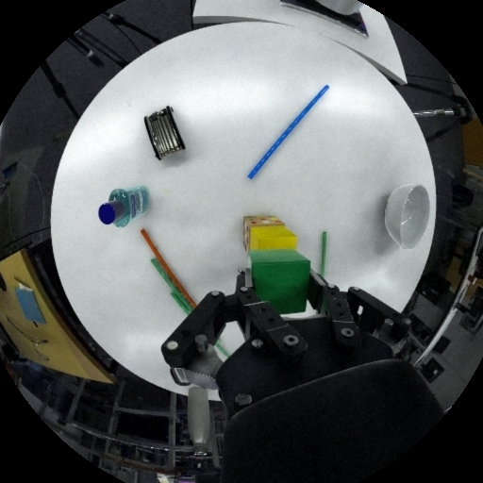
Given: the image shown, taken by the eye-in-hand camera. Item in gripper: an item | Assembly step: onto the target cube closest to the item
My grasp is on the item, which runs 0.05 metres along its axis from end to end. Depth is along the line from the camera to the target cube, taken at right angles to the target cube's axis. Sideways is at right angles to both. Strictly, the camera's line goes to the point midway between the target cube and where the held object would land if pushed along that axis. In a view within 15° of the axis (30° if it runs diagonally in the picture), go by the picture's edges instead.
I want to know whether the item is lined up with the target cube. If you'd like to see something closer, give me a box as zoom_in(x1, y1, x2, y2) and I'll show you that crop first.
zoom_in(190, 200, 310, 320)
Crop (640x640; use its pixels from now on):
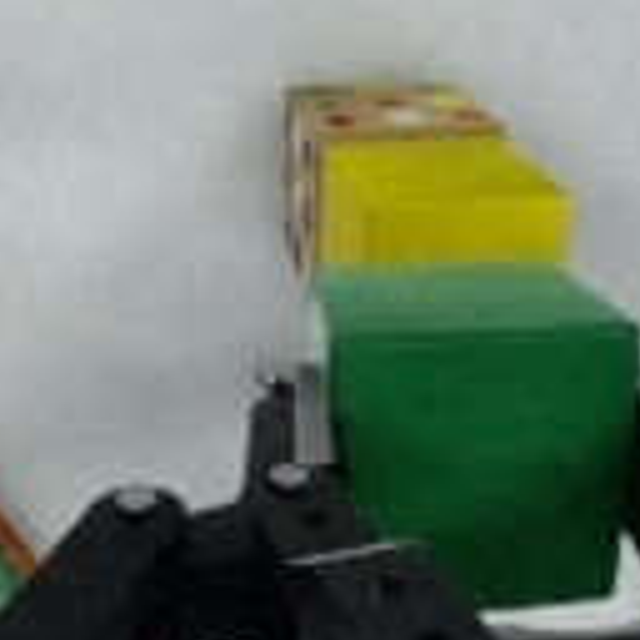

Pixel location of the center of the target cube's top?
[466, 302]

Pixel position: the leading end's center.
[432, 380]

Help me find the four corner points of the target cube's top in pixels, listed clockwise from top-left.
[364, 207], [573, 194], [552, 385], [359, 407]

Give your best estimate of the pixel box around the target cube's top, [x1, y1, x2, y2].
[359, 194, 573, 407]

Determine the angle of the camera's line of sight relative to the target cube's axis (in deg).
31.8

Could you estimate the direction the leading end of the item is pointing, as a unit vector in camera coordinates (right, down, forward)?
[-0.02, -0.16, 0.99]

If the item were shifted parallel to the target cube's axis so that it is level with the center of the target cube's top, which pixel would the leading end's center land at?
[396, 318]

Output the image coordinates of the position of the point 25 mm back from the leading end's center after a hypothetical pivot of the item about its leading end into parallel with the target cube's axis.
[470, 447]

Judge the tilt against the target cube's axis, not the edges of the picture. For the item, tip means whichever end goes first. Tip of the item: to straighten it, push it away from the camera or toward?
Toward

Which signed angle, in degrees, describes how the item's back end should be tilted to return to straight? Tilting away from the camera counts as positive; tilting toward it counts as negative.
+13.0°

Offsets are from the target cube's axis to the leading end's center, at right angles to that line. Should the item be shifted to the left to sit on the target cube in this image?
No

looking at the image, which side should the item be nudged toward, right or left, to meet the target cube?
right

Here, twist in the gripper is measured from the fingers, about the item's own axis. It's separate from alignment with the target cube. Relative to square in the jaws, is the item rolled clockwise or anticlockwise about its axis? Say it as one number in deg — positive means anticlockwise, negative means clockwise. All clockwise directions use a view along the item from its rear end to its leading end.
1.2
